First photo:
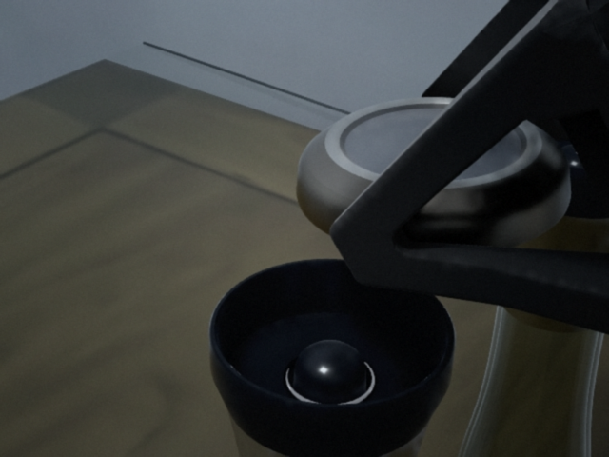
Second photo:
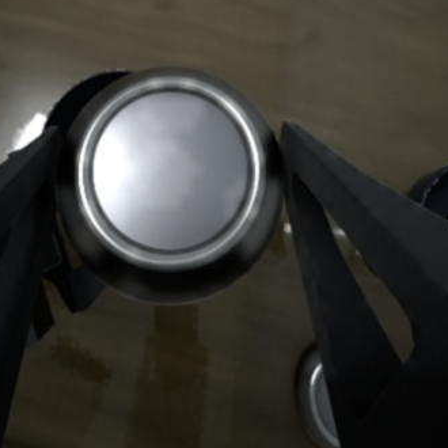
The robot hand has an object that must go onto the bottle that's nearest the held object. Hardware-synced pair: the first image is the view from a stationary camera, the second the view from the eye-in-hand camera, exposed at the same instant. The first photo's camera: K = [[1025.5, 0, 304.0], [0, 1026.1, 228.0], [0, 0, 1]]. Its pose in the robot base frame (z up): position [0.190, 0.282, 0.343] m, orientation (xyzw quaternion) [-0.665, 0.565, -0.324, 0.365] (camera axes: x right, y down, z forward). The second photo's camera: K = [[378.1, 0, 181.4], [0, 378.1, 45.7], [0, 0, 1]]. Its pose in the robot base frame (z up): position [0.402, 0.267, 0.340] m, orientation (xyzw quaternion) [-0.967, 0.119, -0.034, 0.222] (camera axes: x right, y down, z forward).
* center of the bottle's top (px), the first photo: [332, 325]
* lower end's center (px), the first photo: [431, 188]
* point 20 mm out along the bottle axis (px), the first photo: [335, 255]
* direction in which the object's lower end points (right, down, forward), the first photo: [0.05, 0.87, 0.49]
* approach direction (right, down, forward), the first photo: [-0.02, 0.85, 0.52]
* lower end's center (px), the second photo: [171, 172]
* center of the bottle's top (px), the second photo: [116, 140]
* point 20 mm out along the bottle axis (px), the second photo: [107, 127]
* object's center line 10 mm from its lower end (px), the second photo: [170, 164]
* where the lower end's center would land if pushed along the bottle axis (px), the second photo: [172, 184]
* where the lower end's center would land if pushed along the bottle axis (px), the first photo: [421, 293]

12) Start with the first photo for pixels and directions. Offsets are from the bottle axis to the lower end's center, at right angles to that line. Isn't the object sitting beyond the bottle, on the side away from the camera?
Yes

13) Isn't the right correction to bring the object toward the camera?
Yes

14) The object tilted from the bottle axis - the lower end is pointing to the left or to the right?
right

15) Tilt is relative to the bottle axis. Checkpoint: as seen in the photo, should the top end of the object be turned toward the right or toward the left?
right

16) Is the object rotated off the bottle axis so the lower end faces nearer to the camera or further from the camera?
nearer

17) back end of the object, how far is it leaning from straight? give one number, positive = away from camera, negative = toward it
+2°
